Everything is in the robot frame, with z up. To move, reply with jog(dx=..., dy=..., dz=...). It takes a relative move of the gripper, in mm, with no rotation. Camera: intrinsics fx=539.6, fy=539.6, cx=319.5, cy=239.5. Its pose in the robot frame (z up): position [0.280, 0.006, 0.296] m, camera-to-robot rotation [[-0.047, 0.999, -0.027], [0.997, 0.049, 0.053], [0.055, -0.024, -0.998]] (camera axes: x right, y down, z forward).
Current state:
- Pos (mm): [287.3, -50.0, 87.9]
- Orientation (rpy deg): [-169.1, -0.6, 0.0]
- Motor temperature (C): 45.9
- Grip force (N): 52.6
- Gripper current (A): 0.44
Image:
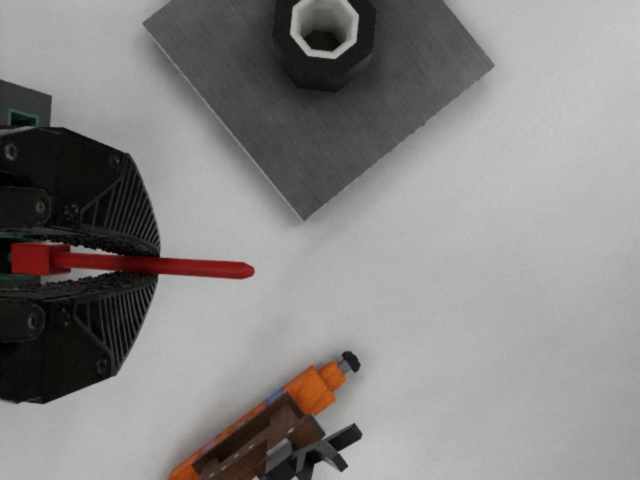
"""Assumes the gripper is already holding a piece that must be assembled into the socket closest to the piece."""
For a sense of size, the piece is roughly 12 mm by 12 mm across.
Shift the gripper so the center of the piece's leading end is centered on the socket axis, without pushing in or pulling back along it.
jog(dx=0.3, dy=2.4, dz=-4.0)
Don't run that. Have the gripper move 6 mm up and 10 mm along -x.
jog(dx=-10.0, dy=0.0, dz=6.0)
